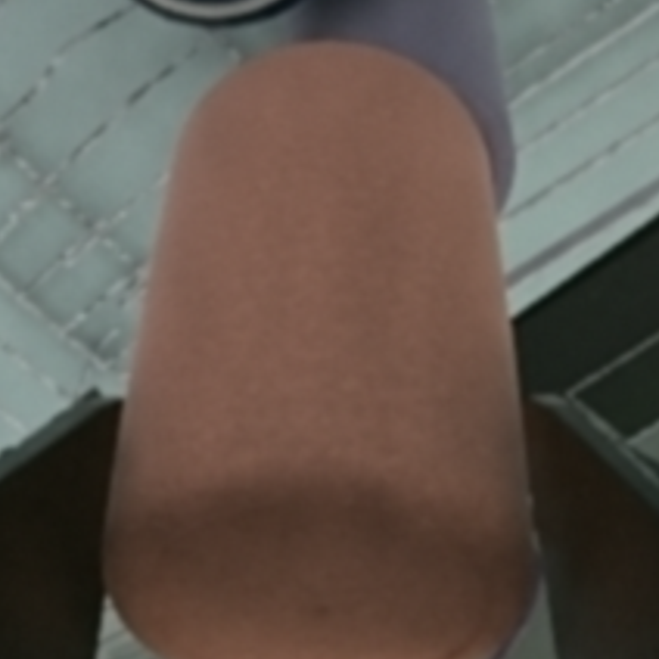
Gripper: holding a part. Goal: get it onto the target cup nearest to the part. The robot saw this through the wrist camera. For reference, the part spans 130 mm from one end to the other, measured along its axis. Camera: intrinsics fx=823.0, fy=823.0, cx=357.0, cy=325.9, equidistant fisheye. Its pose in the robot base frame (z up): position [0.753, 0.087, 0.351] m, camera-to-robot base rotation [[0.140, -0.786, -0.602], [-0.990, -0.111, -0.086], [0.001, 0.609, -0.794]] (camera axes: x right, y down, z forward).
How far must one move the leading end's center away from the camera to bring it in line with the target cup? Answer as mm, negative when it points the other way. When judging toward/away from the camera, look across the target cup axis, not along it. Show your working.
Leading end at (329, 194), target cup at (407, 177)
Gap along the axis ≈ 4.3 mm
Pushed straight on, it lands at (330, 187)
Its miss has a component of 8.3 px farther from the camera
Scale that way ≈ 3.23 px/mm
Offset = 8.3 / 3.23 = 2.6 mm
Answer: -2.6
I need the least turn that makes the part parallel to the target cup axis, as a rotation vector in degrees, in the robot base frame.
[-1, -1, 0]
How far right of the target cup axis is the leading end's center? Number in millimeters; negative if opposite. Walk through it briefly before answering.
Leading end at (329, 194), target cup at (407, 177)
Gap along the axis ≈ 4.3 mm
Pushed straight on, it lands at (330, 187)
Its miss has a component of 77.5 px left
Scale that way ≈ 3.65 px/mm
Offset = 77.5 / 3.65 = 21.2 mm
Answer: -21.2
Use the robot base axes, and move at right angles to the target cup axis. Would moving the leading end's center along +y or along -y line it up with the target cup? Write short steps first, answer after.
Move right ≈ 21.2 mm, along [0.17, -0.99, 0.00]
Move farther from the camera ≈ -2.6 mm, along [-0.99, -0.17, 0.00]
y: 21.2 × -0.99 + -2.6 × -0.17 = -20.5 mm
Answer: -y
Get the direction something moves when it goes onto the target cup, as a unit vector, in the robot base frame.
[0.00, 0.00, -1.00]
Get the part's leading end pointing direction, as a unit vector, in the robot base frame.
[-0.01, 0.01, -1.00]
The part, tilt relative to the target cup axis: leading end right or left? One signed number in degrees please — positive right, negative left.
-1
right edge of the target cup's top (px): (514, 175)
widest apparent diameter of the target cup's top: 213 px
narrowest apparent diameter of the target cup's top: 189 px
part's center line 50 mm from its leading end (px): (326, 301)
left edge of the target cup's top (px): (298, 180)
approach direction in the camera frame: [0.00, -0.61, 0.79]
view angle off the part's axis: 28 deg
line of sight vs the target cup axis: 27 deg
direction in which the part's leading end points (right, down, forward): [-0.01, -0.60, 0.80]
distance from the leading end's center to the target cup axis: 21.4 mm
